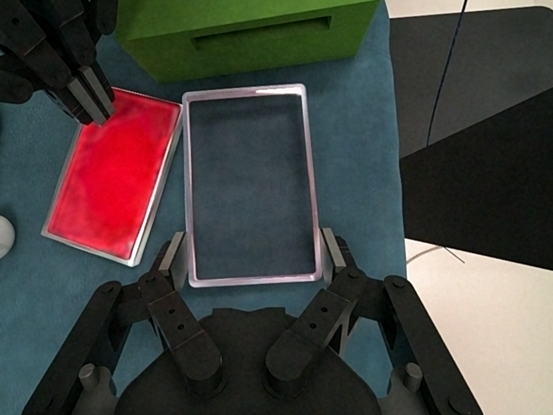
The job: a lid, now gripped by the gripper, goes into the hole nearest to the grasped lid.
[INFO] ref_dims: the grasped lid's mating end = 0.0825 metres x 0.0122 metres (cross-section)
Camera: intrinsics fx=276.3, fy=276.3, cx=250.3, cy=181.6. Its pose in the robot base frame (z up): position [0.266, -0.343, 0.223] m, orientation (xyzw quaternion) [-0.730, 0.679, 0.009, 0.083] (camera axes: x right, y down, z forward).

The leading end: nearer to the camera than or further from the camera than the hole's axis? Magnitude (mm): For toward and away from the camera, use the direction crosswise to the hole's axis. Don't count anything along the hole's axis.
25.4 mm further

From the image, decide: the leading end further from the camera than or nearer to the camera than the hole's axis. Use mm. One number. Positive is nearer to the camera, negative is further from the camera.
-25.4

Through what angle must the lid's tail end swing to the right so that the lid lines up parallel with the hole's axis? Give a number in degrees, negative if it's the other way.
+1

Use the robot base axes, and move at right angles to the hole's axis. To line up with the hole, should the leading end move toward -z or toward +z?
+z

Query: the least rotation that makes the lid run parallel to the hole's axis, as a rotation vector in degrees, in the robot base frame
[0, 0, 1]

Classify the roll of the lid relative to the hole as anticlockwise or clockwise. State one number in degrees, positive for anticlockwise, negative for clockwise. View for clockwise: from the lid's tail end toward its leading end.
-4

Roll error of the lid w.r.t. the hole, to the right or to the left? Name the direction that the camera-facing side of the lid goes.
Right

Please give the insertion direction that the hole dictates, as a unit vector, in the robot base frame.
[0.99, 0.16, 0.00]

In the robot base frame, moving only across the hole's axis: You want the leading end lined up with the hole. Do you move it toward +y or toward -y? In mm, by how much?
14.9 mm -y

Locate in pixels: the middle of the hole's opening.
(259, 34)

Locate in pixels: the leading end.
(243, 90)

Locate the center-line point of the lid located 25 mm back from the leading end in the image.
(245, 126)

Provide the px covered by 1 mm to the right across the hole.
1.7

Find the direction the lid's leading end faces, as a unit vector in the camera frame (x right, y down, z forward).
[-0.06, -0.99, 0.11]

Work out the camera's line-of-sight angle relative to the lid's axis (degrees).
65

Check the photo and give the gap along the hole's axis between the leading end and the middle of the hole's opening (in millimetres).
22.5

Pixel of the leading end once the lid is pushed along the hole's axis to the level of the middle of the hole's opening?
(241, 59)
